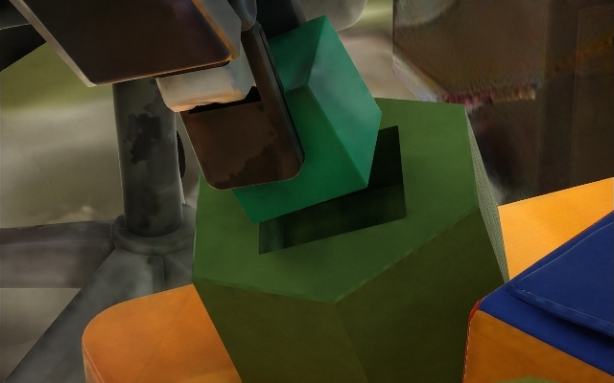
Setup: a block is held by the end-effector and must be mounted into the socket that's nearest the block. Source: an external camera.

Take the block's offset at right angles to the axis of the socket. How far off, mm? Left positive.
0.7 mm
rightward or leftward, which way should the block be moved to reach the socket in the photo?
rightward
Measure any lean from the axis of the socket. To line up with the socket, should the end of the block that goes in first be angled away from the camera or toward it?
away
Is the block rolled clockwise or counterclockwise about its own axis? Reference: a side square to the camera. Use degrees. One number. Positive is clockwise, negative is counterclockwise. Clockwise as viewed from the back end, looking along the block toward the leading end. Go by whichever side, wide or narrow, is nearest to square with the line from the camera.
+25
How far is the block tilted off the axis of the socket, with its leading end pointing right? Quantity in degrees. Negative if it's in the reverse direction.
+8
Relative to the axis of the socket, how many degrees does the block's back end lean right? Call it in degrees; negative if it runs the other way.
-8
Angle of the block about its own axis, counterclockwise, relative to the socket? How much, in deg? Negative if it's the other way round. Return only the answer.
-8
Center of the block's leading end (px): (318, 168)
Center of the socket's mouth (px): (330, 188)
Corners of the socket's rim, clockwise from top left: (260, 161), (398, 124), (406, 217), (258, 255)
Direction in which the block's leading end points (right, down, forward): [0.46, 0.74, 0.48]
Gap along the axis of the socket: 6.4 mm
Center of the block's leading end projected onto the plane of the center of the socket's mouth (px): (327, 189)
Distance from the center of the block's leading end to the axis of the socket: 0.7 mm
